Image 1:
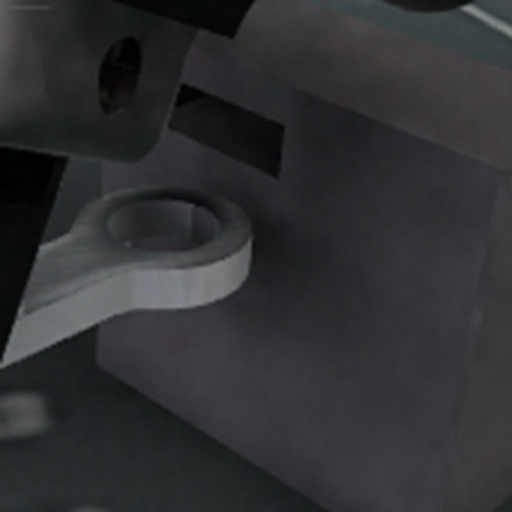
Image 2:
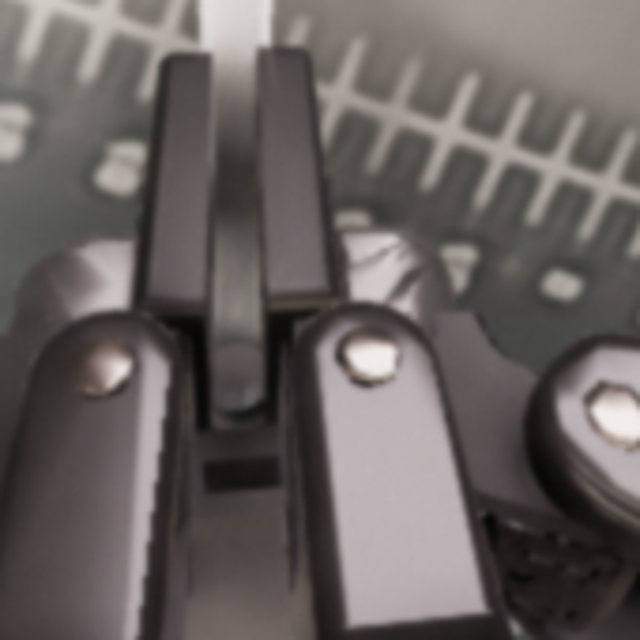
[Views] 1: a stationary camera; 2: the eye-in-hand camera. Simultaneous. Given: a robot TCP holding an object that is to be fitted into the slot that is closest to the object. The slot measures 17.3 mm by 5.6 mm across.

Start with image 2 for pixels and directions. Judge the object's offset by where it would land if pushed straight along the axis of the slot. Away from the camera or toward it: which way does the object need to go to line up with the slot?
toward
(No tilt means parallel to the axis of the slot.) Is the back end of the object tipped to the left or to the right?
right
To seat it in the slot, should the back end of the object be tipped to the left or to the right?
left
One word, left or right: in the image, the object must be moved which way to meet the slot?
right
